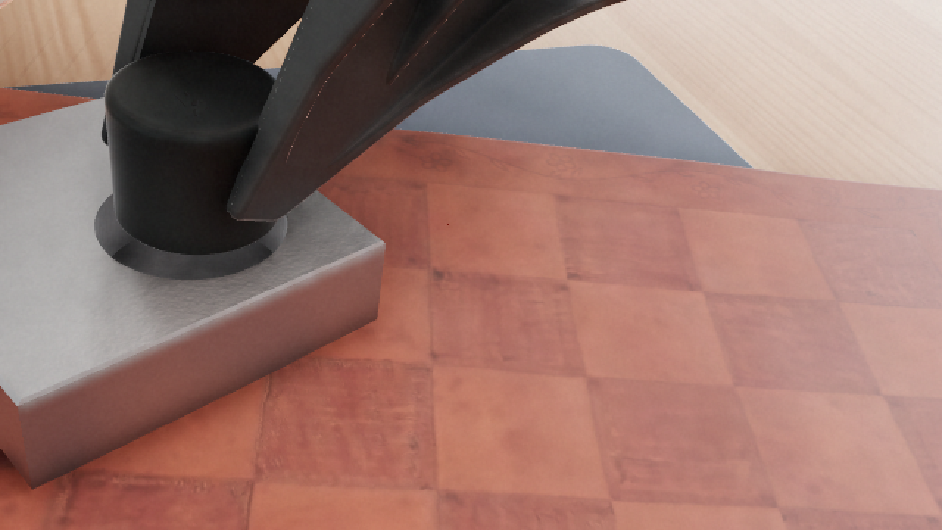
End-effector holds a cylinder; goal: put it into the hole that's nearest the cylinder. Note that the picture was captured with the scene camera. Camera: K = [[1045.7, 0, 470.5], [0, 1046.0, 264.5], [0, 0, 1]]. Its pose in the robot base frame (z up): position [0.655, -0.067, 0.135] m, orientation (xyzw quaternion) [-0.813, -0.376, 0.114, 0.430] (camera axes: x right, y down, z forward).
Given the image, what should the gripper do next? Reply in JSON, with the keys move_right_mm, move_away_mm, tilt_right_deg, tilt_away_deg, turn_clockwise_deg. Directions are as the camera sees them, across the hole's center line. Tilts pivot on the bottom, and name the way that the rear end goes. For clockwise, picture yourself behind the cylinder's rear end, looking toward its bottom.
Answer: {"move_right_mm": -1.2, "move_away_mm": -1.5, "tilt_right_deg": 0, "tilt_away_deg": 0, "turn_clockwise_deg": 0}
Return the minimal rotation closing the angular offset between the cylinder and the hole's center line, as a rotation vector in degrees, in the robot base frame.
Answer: [0, 0, 0]
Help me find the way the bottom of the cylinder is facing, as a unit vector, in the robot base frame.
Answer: [0.00, 0.00, -1.00]
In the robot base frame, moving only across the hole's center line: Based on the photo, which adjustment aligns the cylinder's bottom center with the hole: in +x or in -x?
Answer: +x
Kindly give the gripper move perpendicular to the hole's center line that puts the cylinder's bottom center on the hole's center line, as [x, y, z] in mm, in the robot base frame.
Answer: [0.7, -1.8, 0.0]
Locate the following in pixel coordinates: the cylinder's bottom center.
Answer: (199, 207)
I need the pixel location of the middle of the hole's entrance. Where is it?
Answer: (192, 221)
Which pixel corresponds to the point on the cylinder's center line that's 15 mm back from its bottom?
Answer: (197, 135)
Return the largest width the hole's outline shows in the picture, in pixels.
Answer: 193
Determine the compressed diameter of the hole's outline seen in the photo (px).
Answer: 110
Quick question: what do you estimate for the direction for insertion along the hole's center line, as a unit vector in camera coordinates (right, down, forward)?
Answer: [-0.14, 0.78, 0.60]
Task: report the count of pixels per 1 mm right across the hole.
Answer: 5.8
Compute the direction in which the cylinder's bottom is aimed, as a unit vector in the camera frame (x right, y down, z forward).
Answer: [-0.14, 0.78, 0.61]
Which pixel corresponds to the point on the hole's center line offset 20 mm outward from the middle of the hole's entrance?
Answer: (189, 124)
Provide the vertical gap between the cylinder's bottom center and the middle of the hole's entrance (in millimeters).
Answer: 2.0
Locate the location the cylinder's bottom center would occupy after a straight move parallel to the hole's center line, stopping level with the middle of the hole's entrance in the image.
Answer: (199, 216)
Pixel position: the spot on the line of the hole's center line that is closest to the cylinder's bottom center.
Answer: (192, 212)
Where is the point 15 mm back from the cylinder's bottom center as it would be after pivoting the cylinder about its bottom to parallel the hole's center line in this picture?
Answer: (197, 135)
